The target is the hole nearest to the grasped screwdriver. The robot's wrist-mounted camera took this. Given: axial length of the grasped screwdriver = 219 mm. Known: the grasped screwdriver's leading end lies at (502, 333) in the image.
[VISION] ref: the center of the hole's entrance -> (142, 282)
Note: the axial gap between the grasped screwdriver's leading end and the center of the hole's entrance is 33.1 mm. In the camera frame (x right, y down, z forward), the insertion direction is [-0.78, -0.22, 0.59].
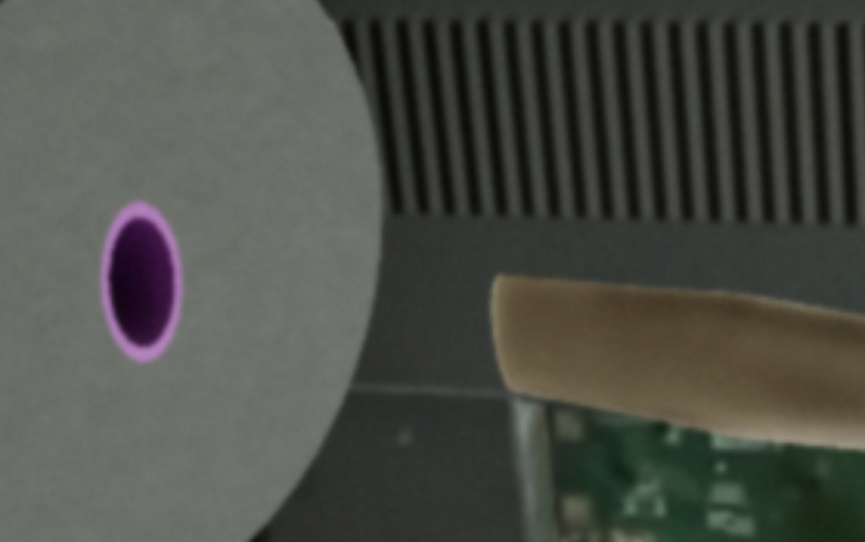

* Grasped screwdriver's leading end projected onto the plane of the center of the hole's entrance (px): (126, 228)
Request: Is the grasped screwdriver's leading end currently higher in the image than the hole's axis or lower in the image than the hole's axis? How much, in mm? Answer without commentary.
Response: 3.2 mm higher
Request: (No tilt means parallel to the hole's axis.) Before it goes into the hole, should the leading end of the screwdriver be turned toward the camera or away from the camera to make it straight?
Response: away
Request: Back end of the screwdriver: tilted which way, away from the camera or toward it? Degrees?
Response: Away from the camera, 4°
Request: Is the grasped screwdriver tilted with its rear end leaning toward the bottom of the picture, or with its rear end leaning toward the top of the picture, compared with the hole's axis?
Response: Up
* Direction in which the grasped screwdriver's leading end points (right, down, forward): [-0.84, -0.11, 0.53]
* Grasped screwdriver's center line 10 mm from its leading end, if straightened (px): (631, 369)
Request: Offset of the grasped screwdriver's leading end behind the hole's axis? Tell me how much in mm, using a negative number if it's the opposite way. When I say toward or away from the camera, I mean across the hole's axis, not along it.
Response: -2.9
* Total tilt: 8°
